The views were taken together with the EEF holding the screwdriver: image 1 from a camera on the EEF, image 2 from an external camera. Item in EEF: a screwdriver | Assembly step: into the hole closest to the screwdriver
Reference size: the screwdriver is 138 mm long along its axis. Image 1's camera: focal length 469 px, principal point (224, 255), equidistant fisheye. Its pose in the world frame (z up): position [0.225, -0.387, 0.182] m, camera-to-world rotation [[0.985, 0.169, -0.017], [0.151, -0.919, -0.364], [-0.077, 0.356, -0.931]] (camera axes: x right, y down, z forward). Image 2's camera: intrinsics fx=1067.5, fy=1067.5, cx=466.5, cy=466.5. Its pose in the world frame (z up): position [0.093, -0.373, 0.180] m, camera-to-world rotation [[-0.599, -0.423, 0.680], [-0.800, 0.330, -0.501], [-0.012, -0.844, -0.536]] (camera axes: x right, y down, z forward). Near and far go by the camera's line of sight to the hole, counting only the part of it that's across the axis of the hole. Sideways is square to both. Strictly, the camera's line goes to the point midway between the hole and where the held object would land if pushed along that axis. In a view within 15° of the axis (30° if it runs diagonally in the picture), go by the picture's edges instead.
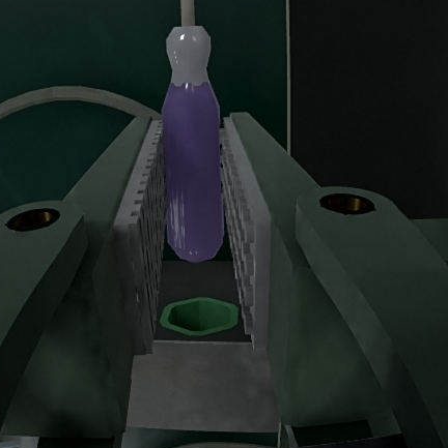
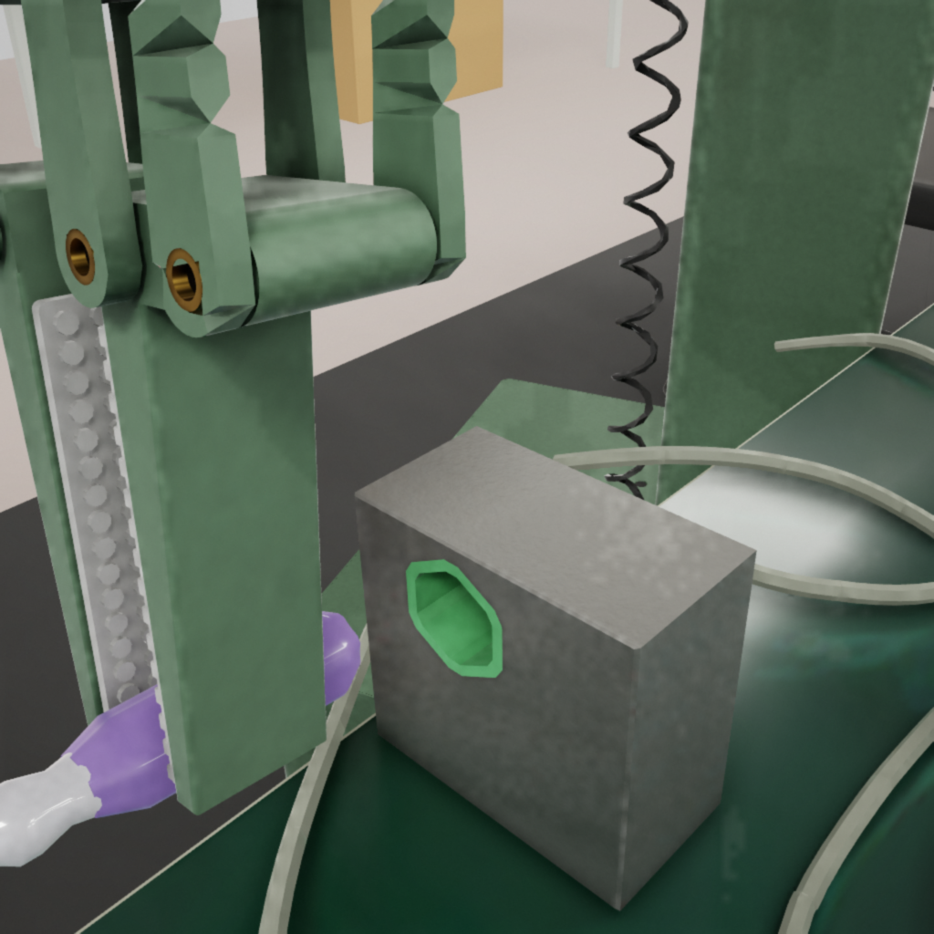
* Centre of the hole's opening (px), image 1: (199, 315)
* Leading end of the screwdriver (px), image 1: (197, 254)
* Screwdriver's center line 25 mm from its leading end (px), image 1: (193, 168)
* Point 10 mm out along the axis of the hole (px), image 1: (198, 287)
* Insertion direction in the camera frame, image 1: [0.01, 0.93, 0.36]
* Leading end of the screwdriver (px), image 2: (341, 640)
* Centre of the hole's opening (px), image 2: (453, 619)
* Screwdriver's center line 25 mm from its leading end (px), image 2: (216, 709)
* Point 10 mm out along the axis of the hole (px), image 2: (414, 645)
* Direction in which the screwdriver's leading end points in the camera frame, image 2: [0.69, -0.32, 0.65]
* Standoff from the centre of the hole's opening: 2.5 cm
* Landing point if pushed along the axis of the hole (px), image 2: (446, 572)
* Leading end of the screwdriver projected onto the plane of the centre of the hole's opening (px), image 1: (200, 331)

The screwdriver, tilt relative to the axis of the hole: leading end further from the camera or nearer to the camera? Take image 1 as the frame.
Further

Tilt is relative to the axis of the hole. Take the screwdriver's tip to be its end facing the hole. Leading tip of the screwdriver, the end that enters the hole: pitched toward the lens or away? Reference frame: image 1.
Away

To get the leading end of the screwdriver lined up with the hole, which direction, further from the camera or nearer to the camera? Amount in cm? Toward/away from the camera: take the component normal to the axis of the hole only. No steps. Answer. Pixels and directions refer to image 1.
1.1 cm further

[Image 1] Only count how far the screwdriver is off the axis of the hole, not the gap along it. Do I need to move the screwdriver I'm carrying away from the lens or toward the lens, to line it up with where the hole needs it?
I need to move it away from the lens.

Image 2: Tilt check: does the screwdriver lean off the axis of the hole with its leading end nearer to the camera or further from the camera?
Further

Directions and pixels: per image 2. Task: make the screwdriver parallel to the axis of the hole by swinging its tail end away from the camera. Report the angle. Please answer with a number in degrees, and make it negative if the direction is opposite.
4
